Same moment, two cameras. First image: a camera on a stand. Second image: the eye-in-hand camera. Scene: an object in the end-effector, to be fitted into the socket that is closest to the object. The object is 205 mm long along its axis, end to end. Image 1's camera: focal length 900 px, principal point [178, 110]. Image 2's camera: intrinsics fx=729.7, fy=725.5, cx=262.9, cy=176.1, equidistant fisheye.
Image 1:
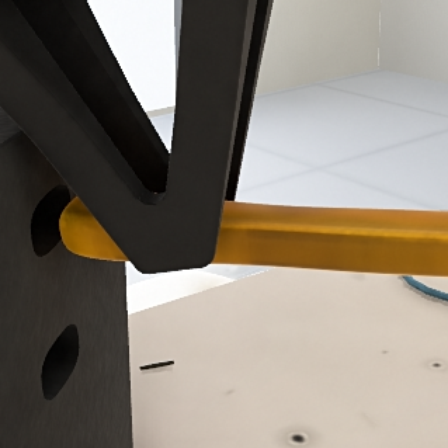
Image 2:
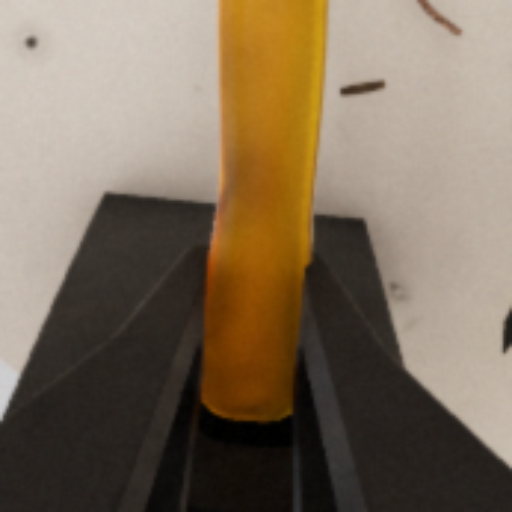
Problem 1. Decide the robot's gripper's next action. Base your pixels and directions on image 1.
Tilt the object's rear end 2.9° nearer to the camera, pivoting on its leading end. Shift the object 1 mm nearer to the camera. Then guide it straight in.
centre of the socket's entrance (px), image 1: [52, 219]
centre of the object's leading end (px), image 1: [65, 220]
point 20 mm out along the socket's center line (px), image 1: [148, 228]
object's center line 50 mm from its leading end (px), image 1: [320, 237]
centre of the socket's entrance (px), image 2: [250, 422]
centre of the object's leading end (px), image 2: [249, 410]
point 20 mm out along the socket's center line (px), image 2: [263, 332]
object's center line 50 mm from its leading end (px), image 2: [266, 141]
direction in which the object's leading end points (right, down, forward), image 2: [-0.06, 0.92, 0.40]
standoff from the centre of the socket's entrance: 3 mm
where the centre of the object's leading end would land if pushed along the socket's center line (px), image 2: [247, 421]
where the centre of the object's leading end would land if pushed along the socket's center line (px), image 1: [53, 219]
